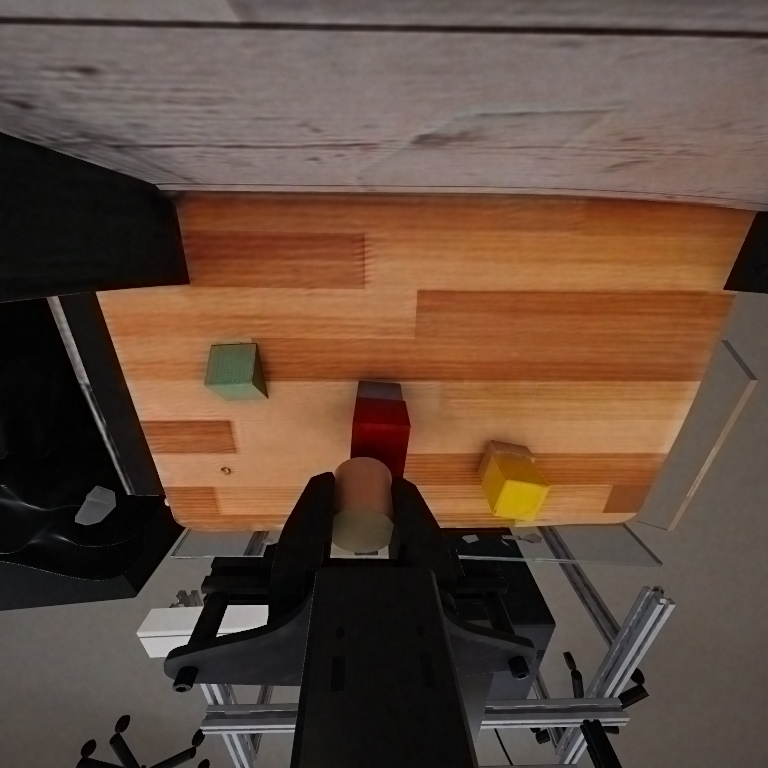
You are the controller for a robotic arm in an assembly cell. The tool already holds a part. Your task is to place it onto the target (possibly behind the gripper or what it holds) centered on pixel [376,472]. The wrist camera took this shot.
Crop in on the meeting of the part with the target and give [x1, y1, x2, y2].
[280, 390, 460, 570]
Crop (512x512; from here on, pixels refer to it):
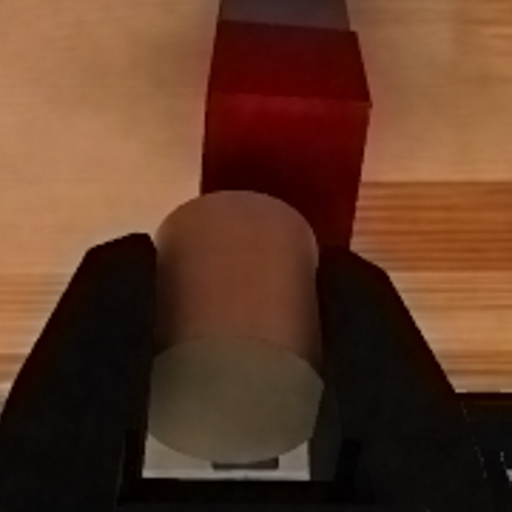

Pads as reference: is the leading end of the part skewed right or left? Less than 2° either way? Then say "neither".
Right

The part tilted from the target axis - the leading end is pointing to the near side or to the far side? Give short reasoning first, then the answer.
If it were straight, the part would be seen about 41° from end-on
It's seen about 46° from end-on
Its back end leans 46 - 41 = 5° to the far side, so its leading end points to the near side
=> Near side

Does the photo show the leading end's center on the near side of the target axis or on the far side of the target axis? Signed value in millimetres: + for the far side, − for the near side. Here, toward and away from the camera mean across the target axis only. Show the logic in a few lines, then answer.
Leading end at (235, 249), target at (274, 235)
Gap along the axis ≈ 8.0 mm
Pushed straight on, it lands at (237, 220)
Its miss has a component of 14.2 px to the near side
Scale that way ≈ 4.3 px/mm
Offset = 14.2 / 4.3 = 3.3 mm
=> -3.3

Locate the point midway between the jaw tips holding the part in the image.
(232, 288)

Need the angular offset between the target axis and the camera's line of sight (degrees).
40

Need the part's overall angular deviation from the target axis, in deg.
5
